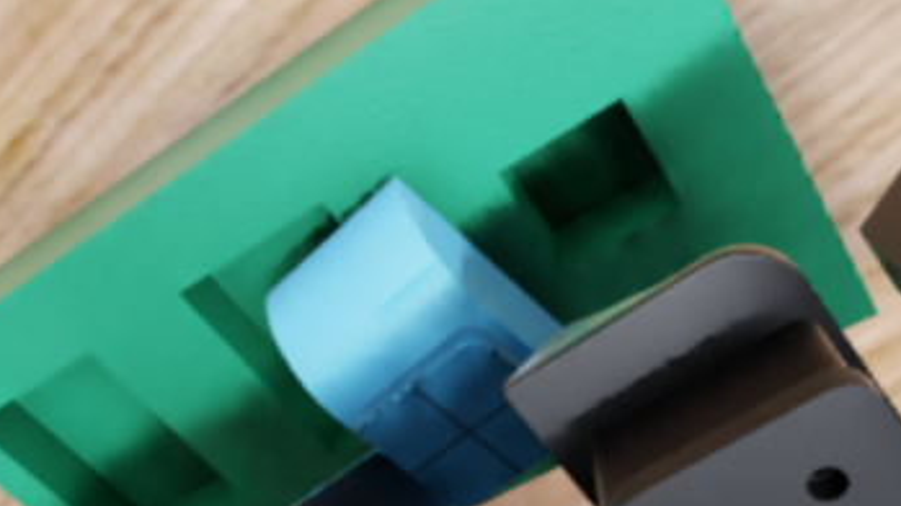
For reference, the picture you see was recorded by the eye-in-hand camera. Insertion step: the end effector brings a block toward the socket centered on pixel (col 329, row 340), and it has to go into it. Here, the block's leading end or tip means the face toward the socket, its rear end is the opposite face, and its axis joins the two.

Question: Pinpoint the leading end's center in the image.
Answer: (427, 320)
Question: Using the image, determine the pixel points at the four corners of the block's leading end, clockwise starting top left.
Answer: (266, 294), (395, 175), (582, 344), (454, 440)
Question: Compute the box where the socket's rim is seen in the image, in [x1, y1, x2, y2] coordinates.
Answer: [178, 201, 471, 456]
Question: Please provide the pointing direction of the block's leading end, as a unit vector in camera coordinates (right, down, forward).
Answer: [-0.01, -0.55, 0.83]
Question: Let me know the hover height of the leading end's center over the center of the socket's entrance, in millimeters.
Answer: 11 mm
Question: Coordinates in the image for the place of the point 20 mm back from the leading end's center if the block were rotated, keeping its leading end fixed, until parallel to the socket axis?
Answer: (431, 390)
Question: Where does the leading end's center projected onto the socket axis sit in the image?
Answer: (326, 376)
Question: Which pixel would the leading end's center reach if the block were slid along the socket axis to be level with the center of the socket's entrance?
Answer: (425, 286)
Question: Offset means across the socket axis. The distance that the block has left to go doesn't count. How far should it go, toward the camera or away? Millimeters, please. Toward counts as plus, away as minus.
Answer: -13 mm
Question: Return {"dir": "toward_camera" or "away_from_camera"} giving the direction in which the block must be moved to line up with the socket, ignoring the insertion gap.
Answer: {"dir": "away_from_camera"}
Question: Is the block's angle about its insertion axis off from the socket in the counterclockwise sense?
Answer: Yes.
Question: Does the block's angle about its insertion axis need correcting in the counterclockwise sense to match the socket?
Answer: No.
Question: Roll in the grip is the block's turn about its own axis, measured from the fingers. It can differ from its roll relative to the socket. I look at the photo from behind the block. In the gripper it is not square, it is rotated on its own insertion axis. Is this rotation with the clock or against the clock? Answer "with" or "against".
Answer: against
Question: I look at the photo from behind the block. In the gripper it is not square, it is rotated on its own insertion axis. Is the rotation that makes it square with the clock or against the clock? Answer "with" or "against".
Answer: with
